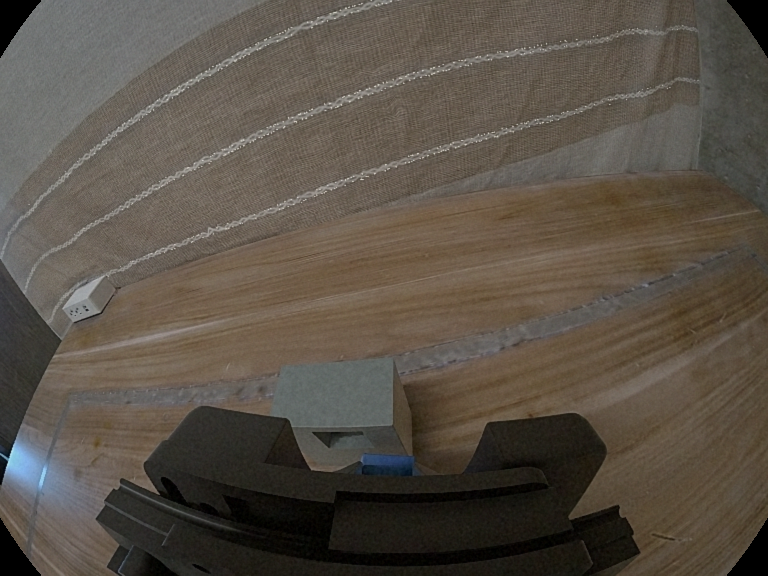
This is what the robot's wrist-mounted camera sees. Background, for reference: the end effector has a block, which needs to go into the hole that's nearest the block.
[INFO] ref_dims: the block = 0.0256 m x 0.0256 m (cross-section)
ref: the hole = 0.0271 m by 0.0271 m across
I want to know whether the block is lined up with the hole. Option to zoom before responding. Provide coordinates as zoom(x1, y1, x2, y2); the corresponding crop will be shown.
zoom(290, 350, 500, 560)
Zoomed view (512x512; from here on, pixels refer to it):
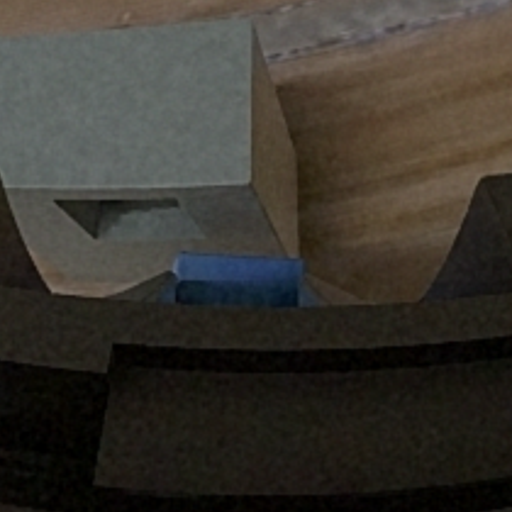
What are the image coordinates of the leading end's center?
[232, 269]
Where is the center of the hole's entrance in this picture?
[132, 221]
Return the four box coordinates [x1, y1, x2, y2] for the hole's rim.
[50, 198, 207, 240]
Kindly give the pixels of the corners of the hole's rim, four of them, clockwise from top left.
[50, 199], [176, 198], [207, 239], [95, 240]
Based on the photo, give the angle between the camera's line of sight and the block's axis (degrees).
76 degrees
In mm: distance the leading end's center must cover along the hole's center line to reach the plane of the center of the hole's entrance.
9 mm
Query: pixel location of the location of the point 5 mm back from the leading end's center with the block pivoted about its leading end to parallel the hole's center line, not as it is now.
[232, 290]
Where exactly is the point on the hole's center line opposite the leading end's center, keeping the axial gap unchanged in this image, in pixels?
[128, 260]
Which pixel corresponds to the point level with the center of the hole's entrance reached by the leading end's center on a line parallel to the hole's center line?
[233, 230]
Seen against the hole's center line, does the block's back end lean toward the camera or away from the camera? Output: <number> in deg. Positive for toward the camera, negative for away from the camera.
-2
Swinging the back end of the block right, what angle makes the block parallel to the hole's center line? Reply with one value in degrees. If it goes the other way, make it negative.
0
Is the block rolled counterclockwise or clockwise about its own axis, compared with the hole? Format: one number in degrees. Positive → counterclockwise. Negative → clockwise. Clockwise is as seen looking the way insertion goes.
-20
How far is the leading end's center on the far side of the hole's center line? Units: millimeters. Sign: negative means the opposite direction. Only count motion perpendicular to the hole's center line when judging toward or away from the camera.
2
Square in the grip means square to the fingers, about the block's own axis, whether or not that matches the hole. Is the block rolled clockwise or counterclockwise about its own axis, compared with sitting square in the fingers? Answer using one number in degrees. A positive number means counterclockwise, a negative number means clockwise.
-9
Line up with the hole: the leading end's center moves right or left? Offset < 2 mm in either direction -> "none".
left
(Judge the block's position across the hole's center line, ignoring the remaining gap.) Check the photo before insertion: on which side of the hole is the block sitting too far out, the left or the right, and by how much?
The right, 22 mm
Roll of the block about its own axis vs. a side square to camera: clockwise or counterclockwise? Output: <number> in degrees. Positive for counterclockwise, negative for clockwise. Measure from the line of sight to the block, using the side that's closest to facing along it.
-8
